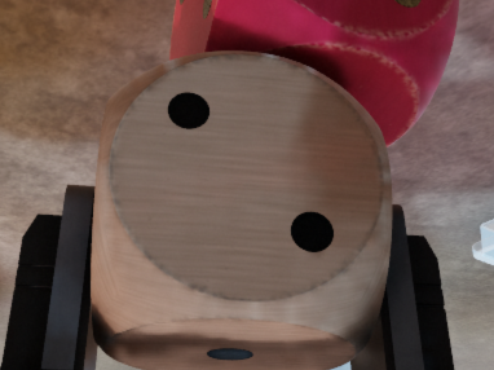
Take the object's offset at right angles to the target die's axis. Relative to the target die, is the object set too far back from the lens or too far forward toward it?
Too far forward toward the lens, 1.4 mm.

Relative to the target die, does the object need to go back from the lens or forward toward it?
Back from the lens, 1.4 mm.

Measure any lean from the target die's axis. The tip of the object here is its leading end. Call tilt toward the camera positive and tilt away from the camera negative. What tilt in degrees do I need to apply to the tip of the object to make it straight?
-2°

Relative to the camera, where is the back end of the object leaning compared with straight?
Away from the camera

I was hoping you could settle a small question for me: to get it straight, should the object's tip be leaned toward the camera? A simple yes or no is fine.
No

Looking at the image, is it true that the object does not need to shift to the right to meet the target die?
No
